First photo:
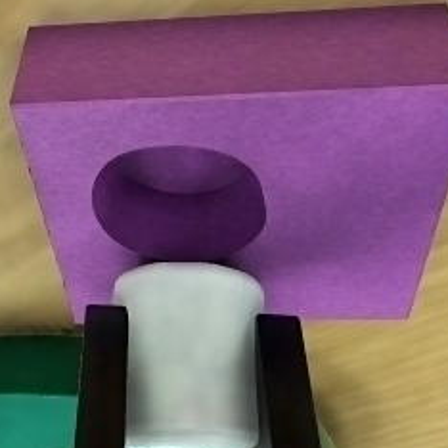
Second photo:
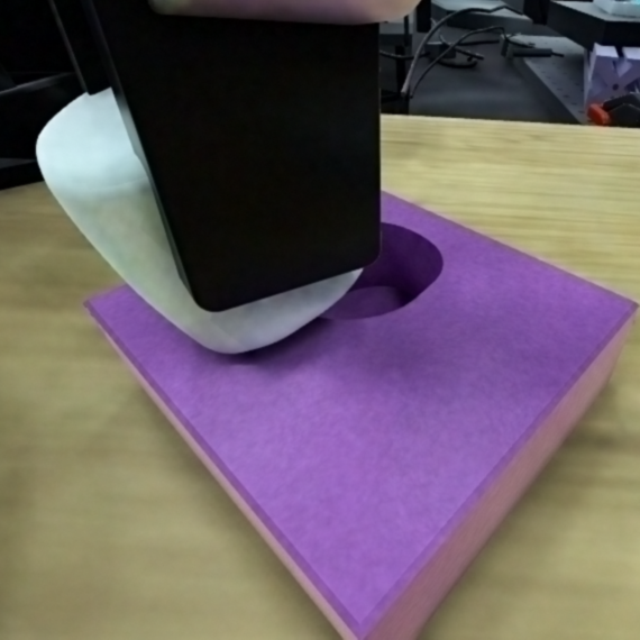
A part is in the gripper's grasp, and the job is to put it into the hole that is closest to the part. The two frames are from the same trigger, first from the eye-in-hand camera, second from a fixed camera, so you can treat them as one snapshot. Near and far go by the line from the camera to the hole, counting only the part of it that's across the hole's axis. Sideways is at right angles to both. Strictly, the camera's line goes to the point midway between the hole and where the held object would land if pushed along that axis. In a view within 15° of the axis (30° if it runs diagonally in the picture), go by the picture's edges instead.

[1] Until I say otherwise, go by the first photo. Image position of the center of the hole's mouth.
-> (177, 208)
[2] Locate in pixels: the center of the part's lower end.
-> (188, 280)
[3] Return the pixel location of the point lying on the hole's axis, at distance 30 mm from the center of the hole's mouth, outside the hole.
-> (175, 367)
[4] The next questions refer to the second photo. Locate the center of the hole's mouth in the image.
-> (360, 263)
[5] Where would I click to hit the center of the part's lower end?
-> (284, 283)
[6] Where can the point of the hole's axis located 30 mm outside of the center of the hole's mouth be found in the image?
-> (334, 86)
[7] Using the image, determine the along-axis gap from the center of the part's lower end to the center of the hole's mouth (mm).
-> 4 mm
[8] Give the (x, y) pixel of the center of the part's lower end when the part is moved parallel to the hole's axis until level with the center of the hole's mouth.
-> (290, 304)
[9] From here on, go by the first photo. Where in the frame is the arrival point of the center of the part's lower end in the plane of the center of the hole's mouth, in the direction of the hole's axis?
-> (188, 262)
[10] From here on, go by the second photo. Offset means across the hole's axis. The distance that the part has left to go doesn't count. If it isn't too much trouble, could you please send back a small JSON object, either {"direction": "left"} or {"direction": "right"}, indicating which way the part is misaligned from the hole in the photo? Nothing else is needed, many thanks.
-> {"direction": "left"}
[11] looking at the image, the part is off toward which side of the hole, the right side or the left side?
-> the left side
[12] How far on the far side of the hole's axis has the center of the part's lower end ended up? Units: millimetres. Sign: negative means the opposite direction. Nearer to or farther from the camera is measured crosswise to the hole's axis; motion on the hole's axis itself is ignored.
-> -9
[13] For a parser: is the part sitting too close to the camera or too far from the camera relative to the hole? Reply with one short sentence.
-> It is too close to the camera.
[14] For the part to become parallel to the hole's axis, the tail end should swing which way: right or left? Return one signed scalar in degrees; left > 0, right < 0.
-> -15
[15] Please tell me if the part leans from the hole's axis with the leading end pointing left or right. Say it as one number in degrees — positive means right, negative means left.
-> 15
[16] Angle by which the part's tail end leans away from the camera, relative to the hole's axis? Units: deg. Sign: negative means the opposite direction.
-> -7
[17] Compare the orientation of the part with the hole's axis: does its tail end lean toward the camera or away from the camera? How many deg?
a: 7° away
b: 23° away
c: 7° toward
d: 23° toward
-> c
